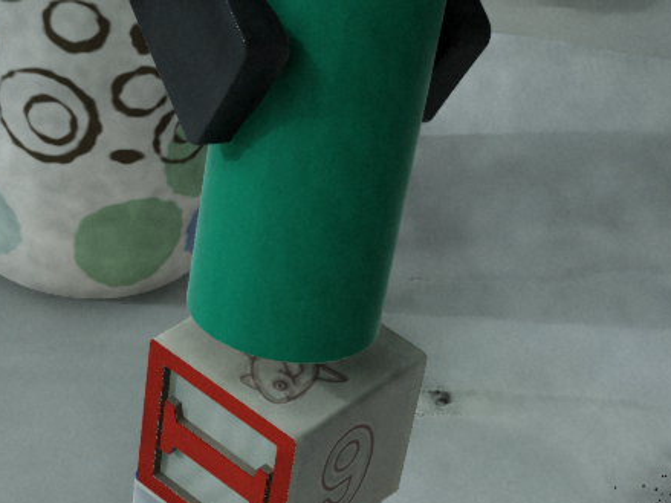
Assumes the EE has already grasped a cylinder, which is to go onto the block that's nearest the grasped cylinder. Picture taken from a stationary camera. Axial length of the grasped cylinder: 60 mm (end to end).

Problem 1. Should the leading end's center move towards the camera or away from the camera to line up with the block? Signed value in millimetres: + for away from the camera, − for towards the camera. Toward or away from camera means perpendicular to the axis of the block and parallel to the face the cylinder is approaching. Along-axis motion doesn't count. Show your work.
Leading end at [282, 314], block at [290, 345]
Gap along the axis ≈ 8.0 mm
Pushed straight on, it lands at [276, 356]
Its miss has a component of 13.0 px towards the camera
Scale that way ≈ 4.25 px/mm
Offset = 13.0 / 4.25 = 3.1 mm
Answer: 3.1
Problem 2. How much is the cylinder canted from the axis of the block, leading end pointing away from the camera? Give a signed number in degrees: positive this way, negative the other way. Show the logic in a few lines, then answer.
Leading end at [282, 314]
30 mm back along its center line: [312, 125]
If it were straight, that would be at [308, 143]
The difference has a component of 21.4 px away from the camera
At about 4.04 px/mm, that's 21.4 / 4.04 = 5.3 mm
Its back end leans asin(5.3 / 30) = 10° that way, so its leading end points towards the camera
Answer: -10
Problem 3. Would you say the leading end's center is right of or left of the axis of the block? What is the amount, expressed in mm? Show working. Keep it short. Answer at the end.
Leading end at [282, 314], block at [290, 345]
Gap along the axis ≈ 8.0 mm
Pushed straight on, it lands at [276, 356]
Its miss has a component of 12.3 px left
Scale that way ≈ 6.69 px/mm
Offset = 12.3 / 6.69 = 1.8 mm
Answer: 1.8 mm left
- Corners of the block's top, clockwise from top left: [148, 335], [285, 258], [429, 354], [296, 441]
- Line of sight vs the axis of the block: 51°
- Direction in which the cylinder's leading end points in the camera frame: [-0.15, 0.84, 0.52]
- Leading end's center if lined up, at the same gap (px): [297, 303]
